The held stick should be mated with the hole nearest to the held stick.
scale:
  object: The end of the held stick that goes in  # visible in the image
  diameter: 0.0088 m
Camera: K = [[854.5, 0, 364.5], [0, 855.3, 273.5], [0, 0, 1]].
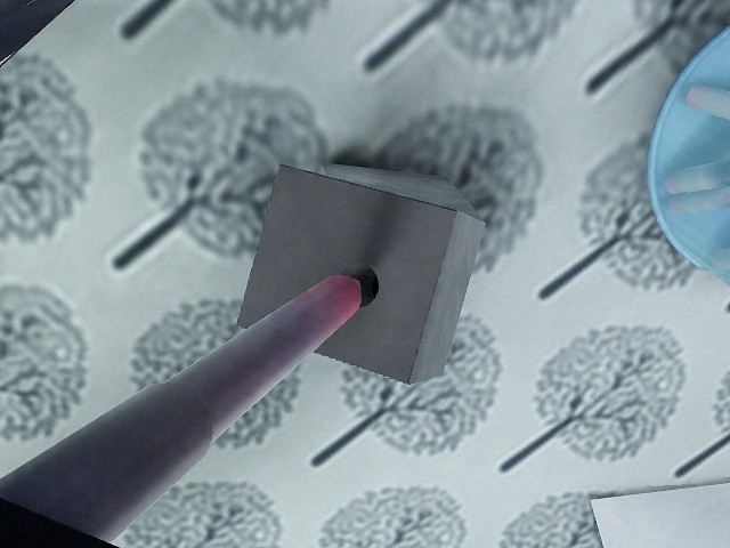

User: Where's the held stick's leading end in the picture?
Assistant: [356, 284]
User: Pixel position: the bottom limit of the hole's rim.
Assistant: [356, 308]
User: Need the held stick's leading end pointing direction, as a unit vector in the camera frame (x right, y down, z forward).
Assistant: [0.19, -0.14, 0.97]
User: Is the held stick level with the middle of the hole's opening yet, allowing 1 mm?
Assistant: Yes
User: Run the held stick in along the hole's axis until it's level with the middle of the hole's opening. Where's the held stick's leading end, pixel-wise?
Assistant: [356, 284]
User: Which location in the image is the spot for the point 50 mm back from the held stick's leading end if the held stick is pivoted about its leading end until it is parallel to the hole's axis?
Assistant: [248, 275]
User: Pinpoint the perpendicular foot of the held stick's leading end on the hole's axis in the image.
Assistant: [356, 285]
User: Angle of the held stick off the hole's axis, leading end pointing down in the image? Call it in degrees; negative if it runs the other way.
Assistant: -10
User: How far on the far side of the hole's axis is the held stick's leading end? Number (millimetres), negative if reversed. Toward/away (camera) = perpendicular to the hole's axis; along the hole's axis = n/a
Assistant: 0
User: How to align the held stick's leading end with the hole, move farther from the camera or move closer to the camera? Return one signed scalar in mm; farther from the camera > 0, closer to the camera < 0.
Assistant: 0
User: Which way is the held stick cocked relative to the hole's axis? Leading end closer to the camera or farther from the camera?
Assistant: Farther
